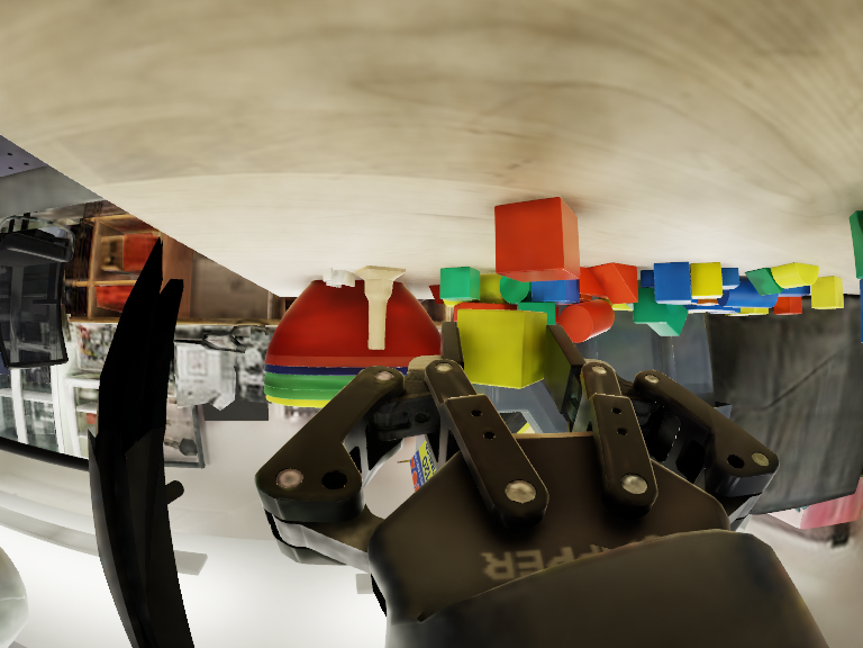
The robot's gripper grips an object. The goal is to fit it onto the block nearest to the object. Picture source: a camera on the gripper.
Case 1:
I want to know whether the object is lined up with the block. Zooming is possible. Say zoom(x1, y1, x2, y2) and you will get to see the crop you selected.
zoom(330, 210, 640, 520)
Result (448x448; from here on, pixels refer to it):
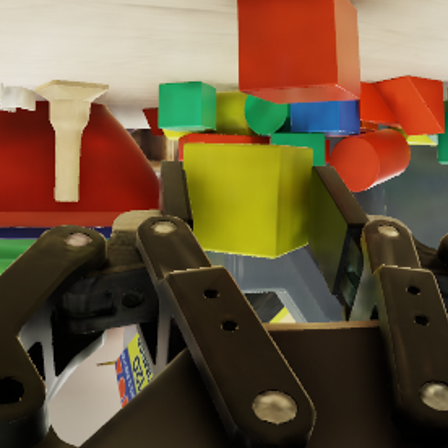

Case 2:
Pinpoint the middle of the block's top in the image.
(303, 95)

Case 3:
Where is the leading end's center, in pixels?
(251, 145)

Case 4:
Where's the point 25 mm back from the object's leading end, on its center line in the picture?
(248, 232)

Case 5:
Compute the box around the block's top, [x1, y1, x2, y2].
[237, 85, 362, 104]

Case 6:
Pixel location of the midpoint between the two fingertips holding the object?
(244, 191)

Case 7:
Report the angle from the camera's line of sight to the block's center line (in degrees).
82°

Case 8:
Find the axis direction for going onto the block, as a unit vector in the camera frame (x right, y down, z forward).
[0.01, -1.00, 0.02]

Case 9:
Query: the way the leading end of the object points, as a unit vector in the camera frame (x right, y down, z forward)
[0.03, -1.00, -0.02]

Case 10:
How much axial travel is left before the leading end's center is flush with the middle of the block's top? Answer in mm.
15 mm

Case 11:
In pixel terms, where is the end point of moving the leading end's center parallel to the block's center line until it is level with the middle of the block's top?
(251, 94)

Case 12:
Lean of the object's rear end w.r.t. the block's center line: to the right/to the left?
left

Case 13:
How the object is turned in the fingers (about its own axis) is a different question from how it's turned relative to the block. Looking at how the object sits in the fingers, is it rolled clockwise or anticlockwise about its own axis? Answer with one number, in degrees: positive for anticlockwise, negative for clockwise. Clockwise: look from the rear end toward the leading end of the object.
34

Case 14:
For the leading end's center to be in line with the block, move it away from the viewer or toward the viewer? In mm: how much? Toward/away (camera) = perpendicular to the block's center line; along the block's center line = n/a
Unclear from this view: probably between 1 mm away and 15 mm away. A closer look or another angle would help.

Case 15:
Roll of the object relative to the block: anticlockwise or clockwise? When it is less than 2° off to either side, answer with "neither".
neither

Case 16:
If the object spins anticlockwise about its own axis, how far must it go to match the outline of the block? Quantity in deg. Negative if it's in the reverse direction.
1
